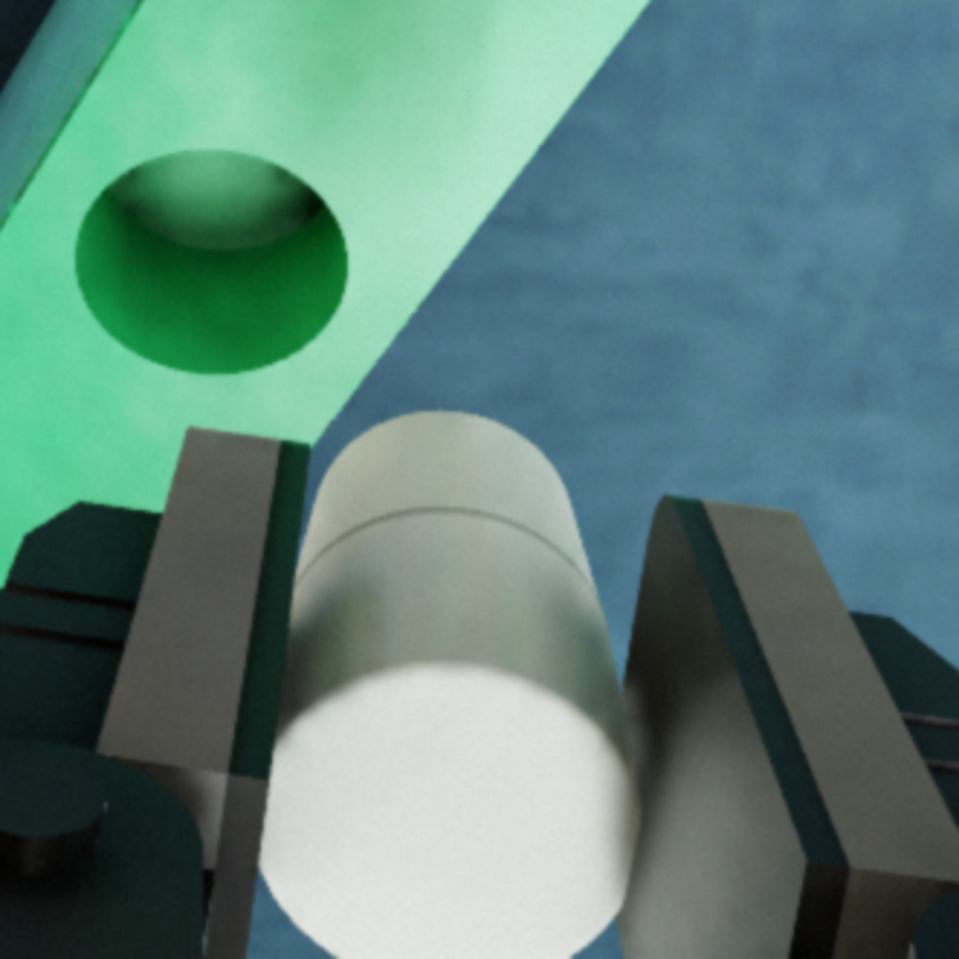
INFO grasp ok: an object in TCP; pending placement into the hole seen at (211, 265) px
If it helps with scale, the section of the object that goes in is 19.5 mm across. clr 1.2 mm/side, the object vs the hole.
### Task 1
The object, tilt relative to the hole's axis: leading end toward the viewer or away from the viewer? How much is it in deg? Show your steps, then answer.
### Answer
If it were straight, the object would be seen about 42° from end-on
It's seen about 32° from end-on
Its back end leans 42 - 32 = 10° toward the viewer, so its leading end points away from the viewer
Answer: 10° away
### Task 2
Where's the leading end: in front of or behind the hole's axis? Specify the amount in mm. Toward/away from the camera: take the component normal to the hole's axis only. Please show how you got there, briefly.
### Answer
Leading end at (442, 522), hole at (211, 265)
Gap along the axis ≈ 34.1 mm
Pushed straight in, it lands at (420, 226)
Its miss has a component of 41.0 px toward the viewer
Scale that way ≈ 10.4 px/mm
Offset = 41.0 / 10.4 = 3.9 mm
Answer: 3.9 mm in front
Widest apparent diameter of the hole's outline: 274 px
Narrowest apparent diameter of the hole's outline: 224 px
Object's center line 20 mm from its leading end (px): (444, 714)
